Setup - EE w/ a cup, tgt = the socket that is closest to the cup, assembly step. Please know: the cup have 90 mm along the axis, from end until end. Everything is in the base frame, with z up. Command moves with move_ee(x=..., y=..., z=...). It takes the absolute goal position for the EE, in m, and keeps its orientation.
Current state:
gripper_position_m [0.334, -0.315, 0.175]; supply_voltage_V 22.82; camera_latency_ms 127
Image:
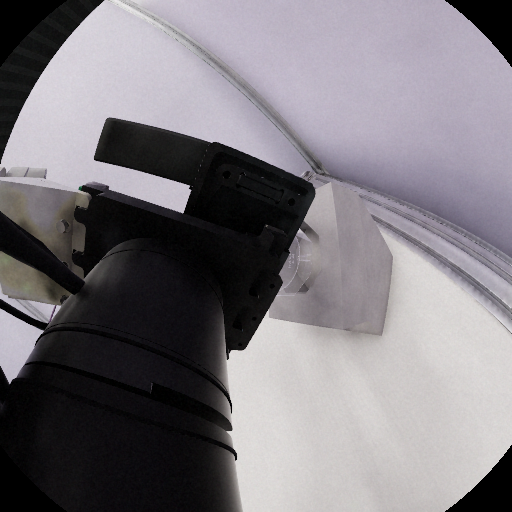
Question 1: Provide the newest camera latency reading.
127 ms
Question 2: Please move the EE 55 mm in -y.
move_ee(x=0.334, y=-0.370, z=0.175)
